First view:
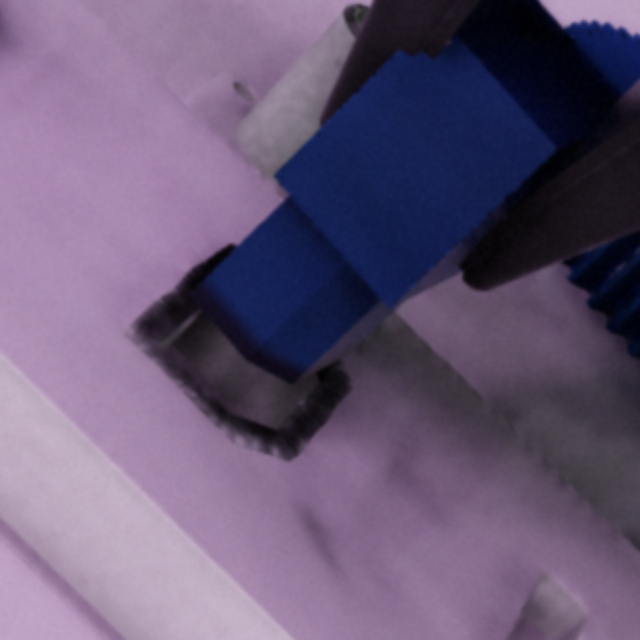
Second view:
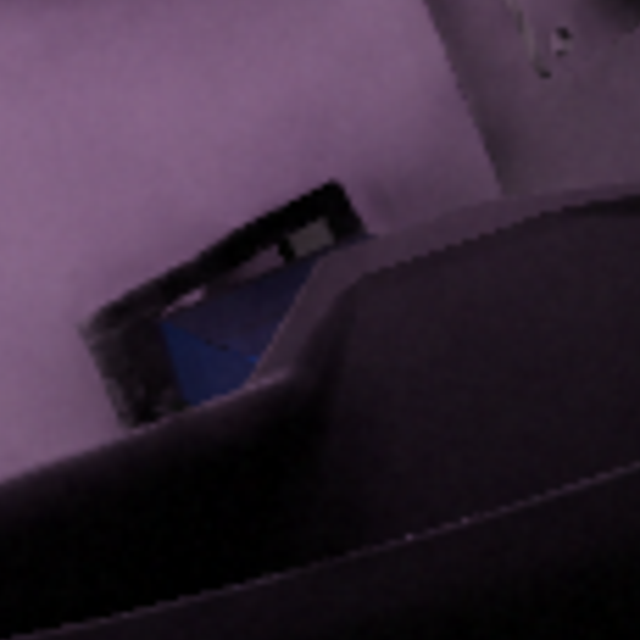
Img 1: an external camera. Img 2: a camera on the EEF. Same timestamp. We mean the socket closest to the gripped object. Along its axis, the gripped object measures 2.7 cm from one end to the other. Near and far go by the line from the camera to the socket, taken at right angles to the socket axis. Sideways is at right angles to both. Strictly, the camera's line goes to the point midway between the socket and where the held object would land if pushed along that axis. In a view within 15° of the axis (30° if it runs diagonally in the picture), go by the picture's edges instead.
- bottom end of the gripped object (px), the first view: [279, 321]
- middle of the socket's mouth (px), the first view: [253, 353]
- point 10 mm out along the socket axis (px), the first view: [343, 261]
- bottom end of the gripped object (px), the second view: [274, 332]
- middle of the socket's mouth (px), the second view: [251, 332]
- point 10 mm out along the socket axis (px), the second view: [317, 354]
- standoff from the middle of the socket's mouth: 3 mm
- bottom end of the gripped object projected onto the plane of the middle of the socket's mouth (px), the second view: [255, 325]
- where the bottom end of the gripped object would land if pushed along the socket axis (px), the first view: [252, 348]

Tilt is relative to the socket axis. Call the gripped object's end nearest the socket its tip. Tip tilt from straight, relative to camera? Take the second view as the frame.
2° toward the camera.
